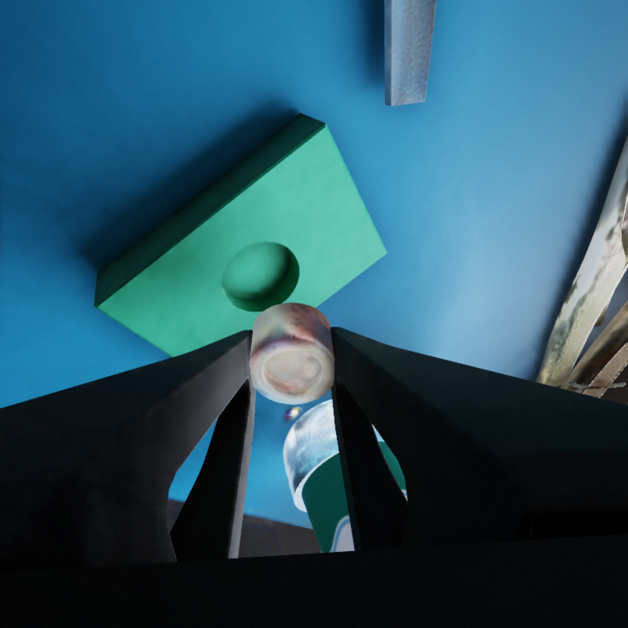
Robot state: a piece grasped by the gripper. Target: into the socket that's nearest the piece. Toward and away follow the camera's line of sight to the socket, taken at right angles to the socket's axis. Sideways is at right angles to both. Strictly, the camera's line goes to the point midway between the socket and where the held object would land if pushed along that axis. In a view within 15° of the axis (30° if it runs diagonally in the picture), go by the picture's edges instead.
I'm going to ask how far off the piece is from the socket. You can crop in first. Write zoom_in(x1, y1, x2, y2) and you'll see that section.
zoom_in(160, 210, 350, 400)
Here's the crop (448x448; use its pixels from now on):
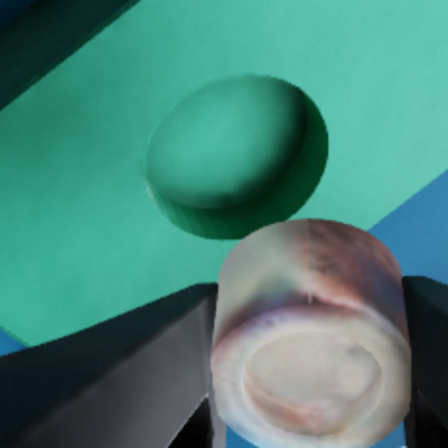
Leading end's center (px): [311, 291]
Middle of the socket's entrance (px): [239, 162]
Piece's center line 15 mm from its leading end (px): [311, 386]
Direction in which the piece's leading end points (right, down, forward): [-0.05, -0.61, 0.79]
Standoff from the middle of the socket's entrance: 30.4 mm
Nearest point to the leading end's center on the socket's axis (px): [313, 289]
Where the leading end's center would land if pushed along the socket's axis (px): [237, 164]

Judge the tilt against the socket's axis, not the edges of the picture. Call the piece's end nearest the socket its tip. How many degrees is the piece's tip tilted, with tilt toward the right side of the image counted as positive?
19°
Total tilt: 20 deg
